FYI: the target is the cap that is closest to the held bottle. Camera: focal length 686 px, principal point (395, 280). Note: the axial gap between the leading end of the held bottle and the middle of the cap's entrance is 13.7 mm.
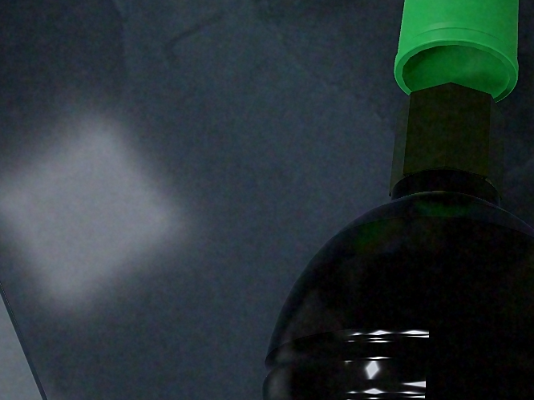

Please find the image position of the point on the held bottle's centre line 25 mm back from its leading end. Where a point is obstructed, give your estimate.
(444, 211)

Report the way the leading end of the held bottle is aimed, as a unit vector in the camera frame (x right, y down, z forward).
[0.08, -0.91, 0.40]

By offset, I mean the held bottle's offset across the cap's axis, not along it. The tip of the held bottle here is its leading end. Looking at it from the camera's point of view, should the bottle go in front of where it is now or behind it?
behind

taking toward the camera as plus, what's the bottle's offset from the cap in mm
+5 mm

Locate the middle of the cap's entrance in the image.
(455, 77)

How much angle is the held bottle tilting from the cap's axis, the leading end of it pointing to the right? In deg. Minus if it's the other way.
-0.9

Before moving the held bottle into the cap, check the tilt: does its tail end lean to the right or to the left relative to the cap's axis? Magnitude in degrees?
0.9° right

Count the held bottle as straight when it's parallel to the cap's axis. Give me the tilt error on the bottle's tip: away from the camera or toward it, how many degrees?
Away from the camera, 7.4°

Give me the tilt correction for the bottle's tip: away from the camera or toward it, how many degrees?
Toward the camera, 7.4°

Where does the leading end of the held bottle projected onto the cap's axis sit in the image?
(451, 127)

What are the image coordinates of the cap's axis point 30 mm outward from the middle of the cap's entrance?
(445, 190)

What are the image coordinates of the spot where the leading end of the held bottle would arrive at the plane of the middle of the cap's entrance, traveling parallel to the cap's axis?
(454, 66)

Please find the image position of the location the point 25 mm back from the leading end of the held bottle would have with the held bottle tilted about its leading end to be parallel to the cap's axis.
(442, 217)
